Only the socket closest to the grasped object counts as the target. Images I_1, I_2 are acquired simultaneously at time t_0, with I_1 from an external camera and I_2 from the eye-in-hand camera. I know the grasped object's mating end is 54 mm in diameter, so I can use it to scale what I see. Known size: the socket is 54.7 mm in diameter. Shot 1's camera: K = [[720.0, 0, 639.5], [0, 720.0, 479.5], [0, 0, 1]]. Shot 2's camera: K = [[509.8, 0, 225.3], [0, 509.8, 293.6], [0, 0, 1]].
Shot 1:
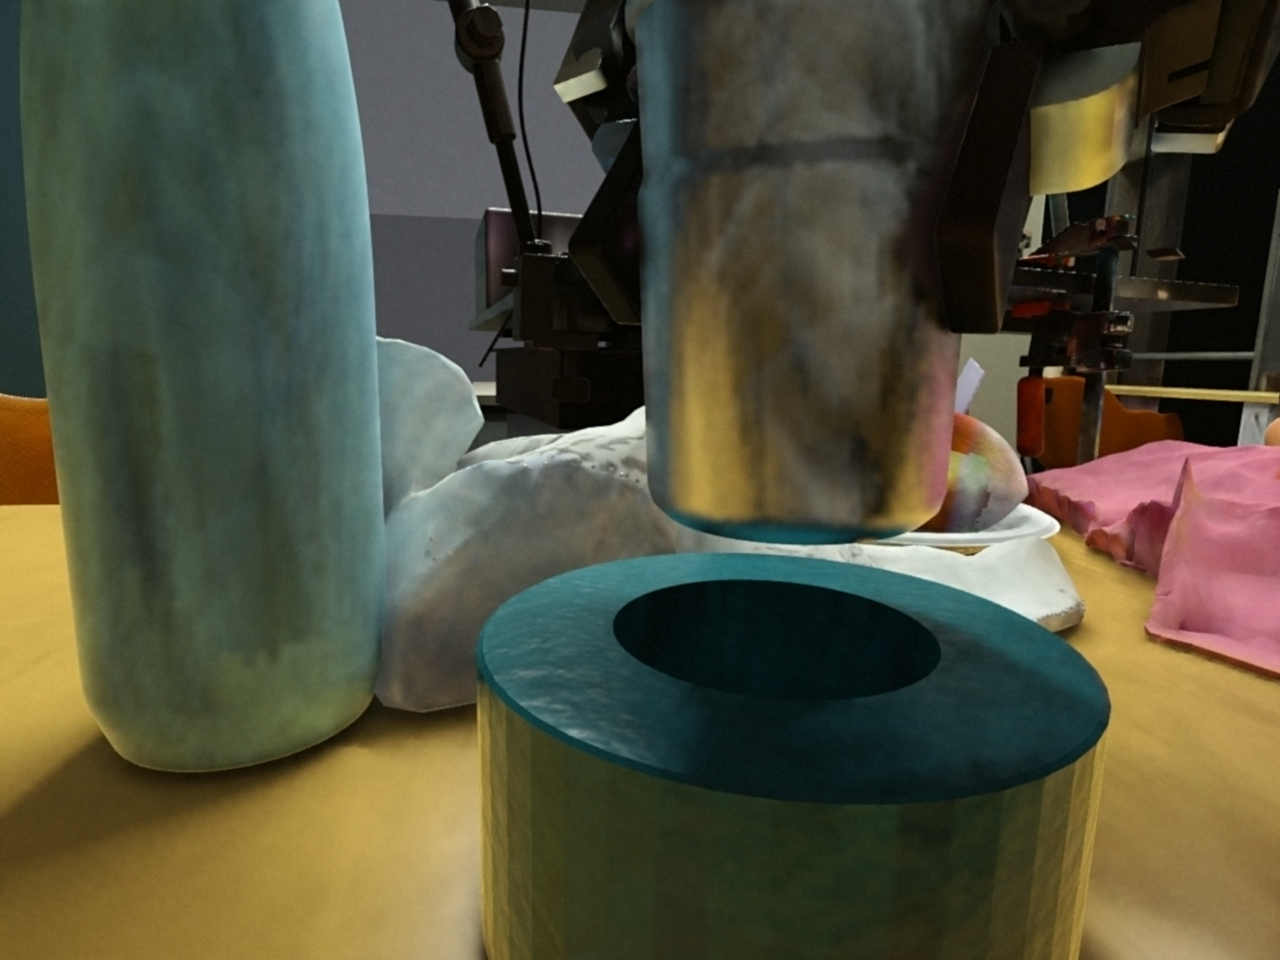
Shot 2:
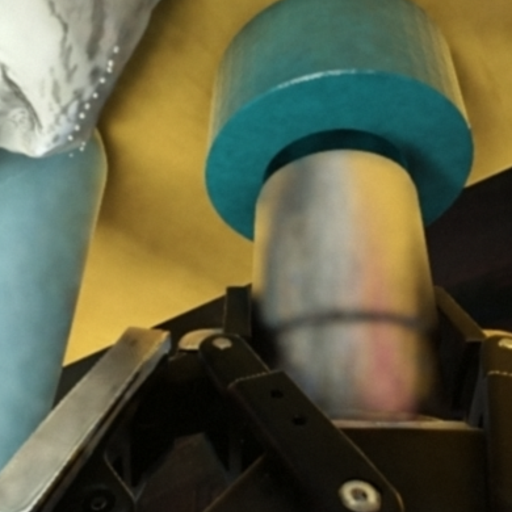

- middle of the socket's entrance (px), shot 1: [770, 626]
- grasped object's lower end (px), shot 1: [790, 509]
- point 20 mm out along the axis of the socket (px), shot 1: [776, 513]
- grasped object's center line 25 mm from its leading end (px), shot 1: [793, 375]
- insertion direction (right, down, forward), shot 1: [-0.02, 0.99, 0.16]
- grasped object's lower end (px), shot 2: [333, 196]
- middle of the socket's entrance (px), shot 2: [333, 184]
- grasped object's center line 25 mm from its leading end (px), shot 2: [336, 258]
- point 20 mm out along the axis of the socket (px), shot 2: [336, 225]
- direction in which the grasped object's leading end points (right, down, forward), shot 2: [0.05, -0.89, 0.45]
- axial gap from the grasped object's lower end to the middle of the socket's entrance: 18.1 mm
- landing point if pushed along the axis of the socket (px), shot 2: [330, 158]
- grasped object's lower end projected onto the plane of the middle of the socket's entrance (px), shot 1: [785, 602]
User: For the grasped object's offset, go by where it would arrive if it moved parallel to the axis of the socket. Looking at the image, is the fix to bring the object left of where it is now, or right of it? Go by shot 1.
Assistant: The fix is to bring it left.
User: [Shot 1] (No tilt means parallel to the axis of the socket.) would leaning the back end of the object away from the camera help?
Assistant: yes
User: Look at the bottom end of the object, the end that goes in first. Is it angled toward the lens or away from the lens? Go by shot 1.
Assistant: away
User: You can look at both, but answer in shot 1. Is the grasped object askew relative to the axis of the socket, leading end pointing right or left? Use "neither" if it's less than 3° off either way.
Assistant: neither
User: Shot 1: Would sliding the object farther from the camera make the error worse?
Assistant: Yes
